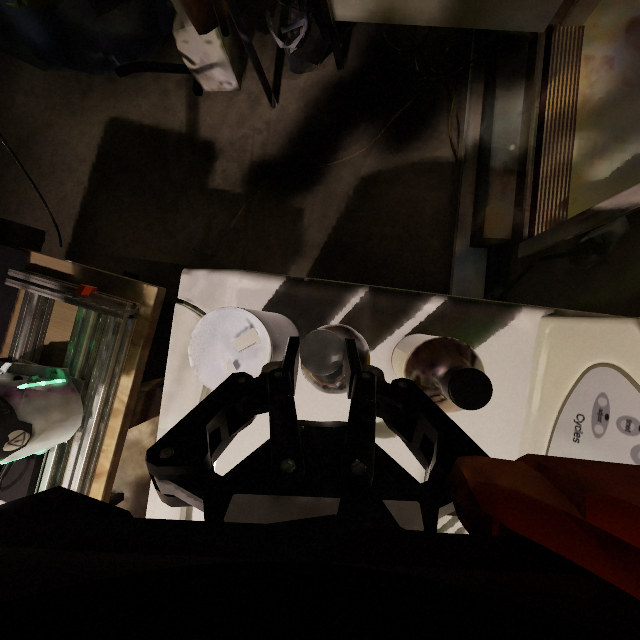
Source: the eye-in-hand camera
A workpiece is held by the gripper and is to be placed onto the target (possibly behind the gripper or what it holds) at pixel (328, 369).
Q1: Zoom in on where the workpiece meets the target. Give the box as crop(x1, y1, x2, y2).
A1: crop(270, 290, 390, 410)
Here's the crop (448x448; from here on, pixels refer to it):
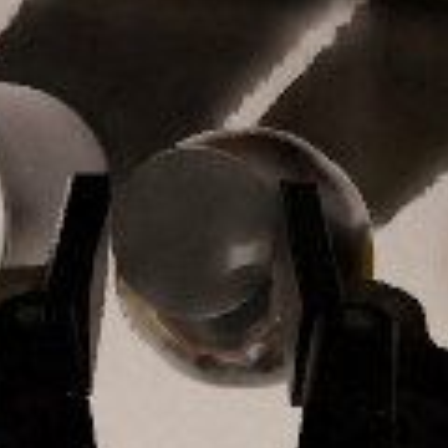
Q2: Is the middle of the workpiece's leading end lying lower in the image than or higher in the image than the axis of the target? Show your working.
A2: Leading end at [192, 224], target at [216, 295]
Gap along the axis ≈ 5.9 mm
Pushed straight on, it lands at [196, 222]
Its miss has a component of 72.8 px toward the top of the picture
Scale that way ≈ 5.09 px/mm
Offset = 72.8 / 5.09 = 14.3 mm
Final answer: Higher
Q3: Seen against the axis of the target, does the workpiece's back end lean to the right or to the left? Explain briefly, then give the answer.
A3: Leading end at [192, 224]
20 mm back along its center line: [196, 234]
If it were straight, that would be at [178, 234]
The difference has a component of 18.2 px to the right
At about 5.73 px/mm, that's 18.2 / 5.73 = 3.2 mm
Its back end leans asin(3.2 / 20) = 9° that way, so its leading end points to the left
Final answer: Right
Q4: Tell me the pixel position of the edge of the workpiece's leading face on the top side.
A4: [192, 144]
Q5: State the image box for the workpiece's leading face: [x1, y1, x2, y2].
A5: [112, 144, 272, 305]
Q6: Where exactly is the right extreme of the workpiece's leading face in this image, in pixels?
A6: [273, 224]
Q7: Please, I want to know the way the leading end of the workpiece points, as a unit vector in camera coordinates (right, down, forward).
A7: [-0.03, 0.02, 1.00]
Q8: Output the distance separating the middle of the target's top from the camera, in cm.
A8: 21.2 cm
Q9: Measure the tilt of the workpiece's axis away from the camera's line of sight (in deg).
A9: 5°
